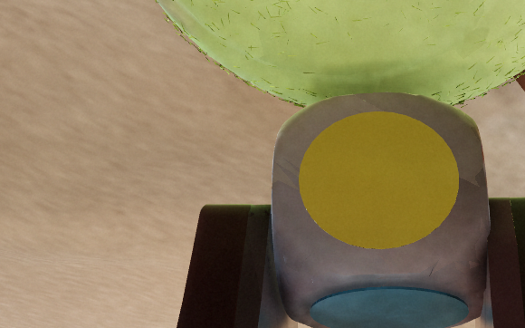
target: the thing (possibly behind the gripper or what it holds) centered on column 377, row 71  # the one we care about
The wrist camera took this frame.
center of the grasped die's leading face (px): [380, 137]
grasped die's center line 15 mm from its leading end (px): [382, 269]
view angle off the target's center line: 55°
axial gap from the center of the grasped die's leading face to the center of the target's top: 5.9 mm
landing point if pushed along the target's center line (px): [379, 90]

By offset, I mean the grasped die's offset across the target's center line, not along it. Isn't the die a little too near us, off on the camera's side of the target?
No

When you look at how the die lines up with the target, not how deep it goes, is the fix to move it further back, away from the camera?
No

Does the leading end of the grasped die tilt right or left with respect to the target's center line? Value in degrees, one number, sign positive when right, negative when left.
0
